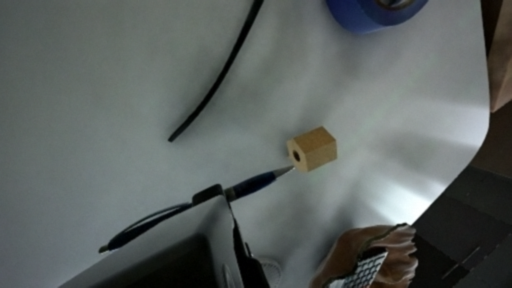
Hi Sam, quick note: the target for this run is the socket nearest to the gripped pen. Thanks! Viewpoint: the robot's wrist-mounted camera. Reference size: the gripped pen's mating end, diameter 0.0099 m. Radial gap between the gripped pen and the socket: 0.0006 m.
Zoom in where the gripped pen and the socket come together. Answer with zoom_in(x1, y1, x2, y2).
zoom_in(230, 110, 330, 210)
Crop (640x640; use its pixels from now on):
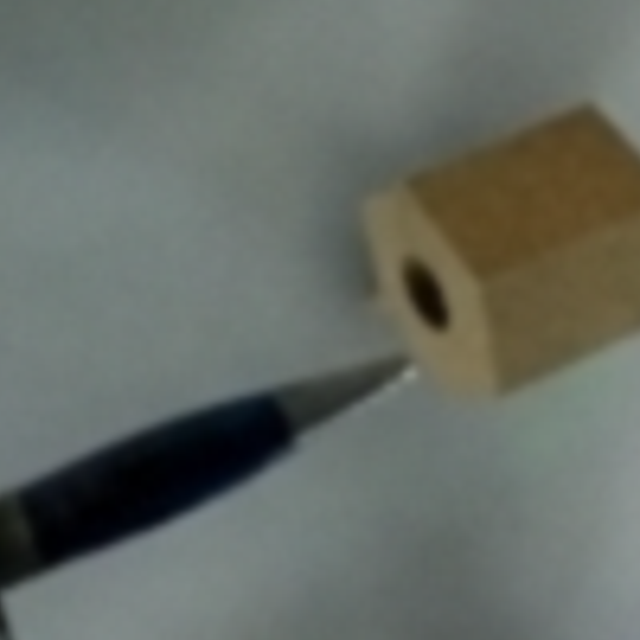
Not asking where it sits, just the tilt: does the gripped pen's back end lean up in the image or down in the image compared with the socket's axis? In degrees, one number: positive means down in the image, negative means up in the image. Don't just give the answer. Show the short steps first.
Leading end at (409, 364)
50 mm back along its center line: (41, 518)
If it were straight, that would be at (45, 528)
The difference has a component of 10.7 px up in the image
At about 8.59 px/mm, that's 10.7 / 8.59 = 1.2 mm
Its back end leans asin(1.2 / 50) = 1° that way, so its leading end points down in the image
Answer: -1
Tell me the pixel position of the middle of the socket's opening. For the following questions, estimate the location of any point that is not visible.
(424, 293)
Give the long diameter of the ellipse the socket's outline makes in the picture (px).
85 px
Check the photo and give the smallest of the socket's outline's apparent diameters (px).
31 px
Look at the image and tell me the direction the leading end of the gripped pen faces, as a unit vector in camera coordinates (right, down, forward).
[0.92, -0.34, 0.20]
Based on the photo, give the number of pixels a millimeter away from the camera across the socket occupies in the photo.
2.8
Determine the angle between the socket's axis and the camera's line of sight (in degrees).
69°
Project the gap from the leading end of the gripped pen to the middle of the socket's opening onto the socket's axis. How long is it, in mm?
7.1 mm
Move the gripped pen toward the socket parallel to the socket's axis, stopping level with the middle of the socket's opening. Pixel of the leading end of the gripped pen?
(456, 342)
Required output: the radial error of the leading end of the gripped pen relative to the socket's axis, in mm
7.9 mm
